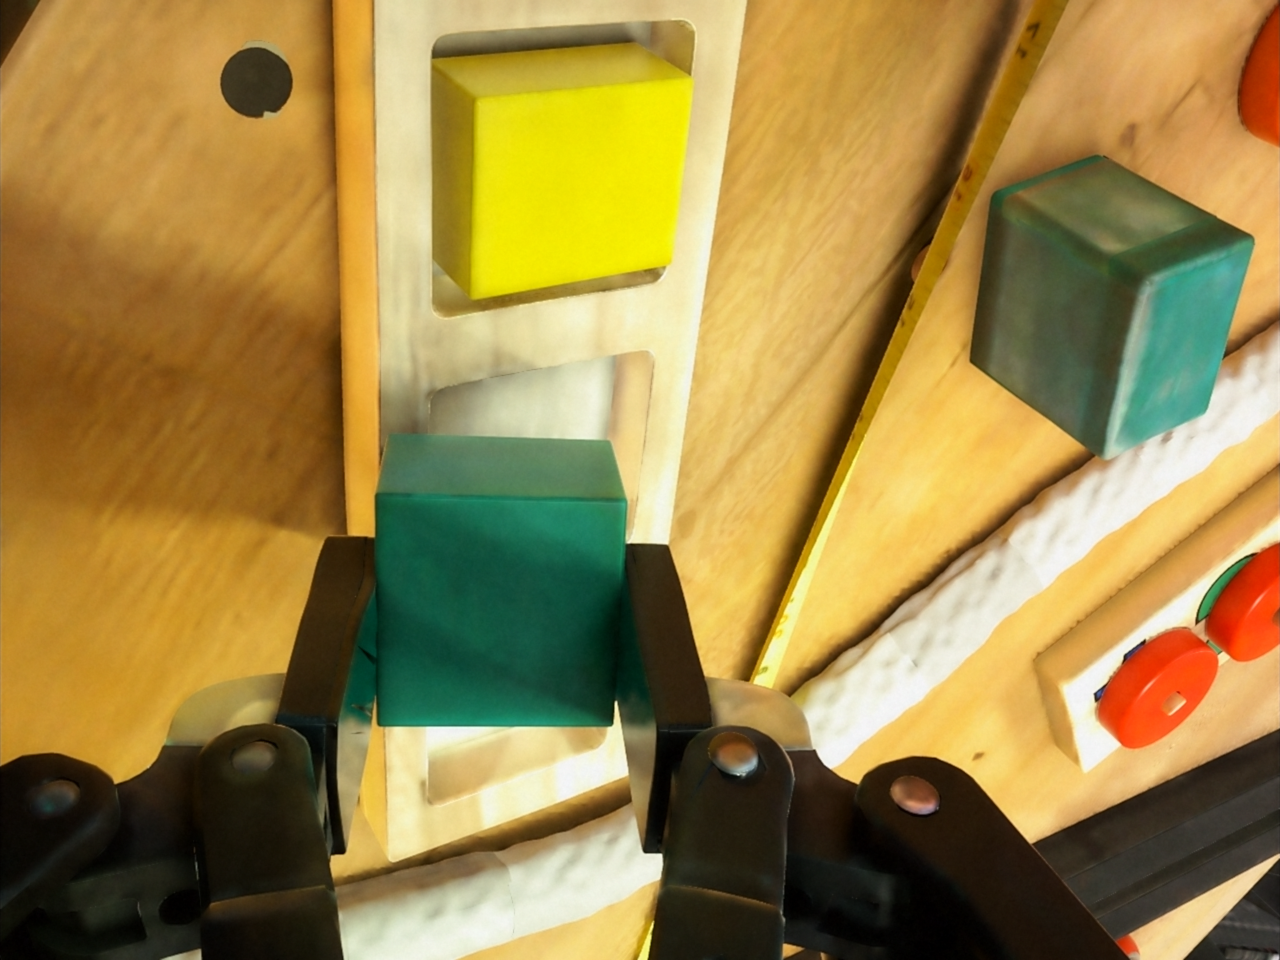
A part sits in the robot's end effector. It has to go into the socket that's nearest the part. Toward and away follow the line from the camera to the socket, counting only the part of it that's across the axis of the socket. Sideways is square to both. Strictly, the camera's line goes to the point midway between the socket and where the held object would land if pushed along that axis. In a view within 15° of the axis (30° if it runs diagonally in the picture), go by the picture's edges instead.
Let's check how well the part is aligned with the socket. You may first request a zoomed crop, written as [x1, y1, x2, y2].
[140, 90, 840, 790]
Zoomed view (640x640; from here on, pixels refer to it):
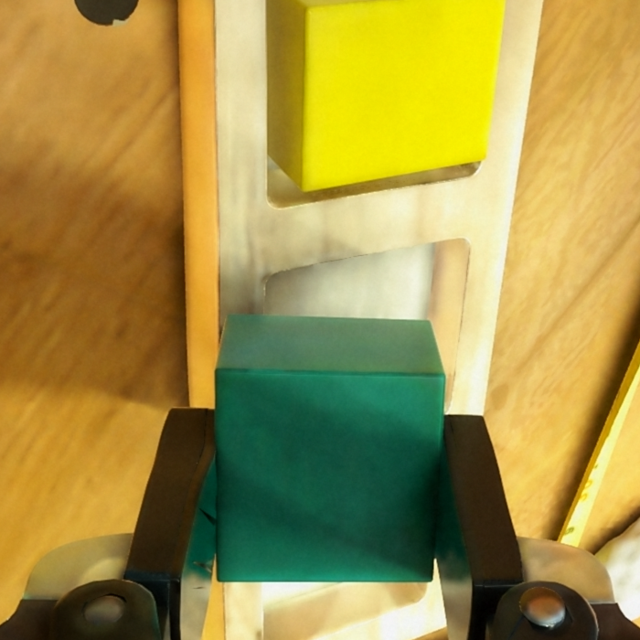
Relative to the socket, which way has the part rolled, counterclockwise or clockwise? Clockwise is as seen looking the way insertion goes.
Clockwise
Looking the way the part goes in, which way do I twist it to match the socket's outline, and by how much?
Counterclockwise, 2°
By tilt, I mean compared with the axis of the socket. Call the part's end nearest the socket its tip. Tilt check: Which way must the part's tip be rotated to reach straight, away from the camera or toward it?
The tip must be rotated 26° toward the camera.
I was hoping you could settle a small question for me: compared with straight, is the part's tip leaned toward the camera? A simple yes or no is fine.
No
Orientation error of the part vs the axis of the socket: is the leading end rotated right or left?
Right
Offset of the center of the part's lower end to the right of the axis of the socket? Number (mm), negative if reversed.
-11.5
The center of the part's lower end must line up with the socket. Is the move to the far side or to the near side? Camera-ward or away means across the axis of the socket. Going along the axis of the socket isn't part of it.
Far side
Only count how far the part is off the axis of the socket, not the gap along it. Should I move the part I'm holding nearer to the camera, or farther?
I should move it farther.
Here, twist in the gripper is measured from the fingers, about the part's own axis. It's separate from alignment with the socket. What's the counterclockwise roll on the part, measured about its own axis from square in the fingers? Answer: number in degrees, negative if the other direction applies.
0
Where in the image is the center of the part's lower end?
(327, 414)
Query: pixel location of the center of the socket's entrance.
(366, 351)
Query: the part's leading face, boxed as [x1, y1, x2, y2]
[225, 312, 432, 509]
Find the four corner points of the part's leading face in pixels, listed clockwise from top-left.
(225, 312), (432, 318), (420, 509), (226, 507)
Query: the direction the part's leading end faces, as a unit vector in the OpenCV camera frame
[-0.11, -0.36, 0.93]
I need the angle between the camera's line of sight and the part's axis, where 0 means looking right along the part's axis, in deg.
24°
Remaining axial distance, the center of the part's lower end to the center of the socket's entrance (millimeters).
13.3 mm
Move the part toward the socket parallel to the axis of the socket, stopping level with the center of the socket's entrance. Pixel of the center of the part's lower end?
(294, 369)
